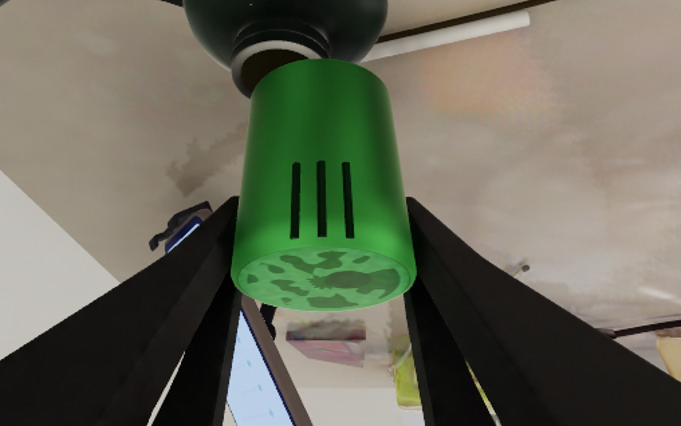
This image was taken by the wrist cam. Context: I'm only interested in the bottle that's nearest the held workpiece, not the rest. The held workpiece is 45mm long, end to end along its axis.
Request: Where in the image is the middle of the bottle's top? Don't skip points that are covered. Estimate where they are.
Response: (279, 79)
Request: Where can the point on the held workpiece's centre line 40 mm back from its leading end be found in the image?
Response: (322, 257)
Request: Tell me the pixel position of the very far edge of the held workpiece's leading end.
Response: (316, 147)
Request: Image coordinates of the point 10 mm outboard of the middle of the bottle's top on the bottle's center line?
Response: (277, 109)
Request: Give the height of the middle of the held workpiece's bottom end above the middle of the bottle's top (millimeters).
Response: 3.5 mm
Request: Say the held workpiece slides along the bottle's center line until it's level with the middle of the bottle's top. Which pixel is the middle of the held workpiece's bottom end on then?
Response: (320, 96)
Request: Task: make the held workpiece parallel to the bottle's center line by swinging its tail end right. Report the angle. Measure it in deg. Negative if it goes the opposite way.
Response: -1.0
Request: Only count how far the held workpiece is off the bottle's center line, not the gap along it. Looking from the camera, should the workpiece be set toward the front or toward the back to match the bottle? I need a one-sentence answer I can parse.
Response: It should be set toward the front.
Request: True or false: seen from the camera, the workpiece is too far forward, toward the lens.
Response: False
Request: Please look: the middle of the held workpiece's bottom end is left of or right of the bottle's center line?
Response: Right
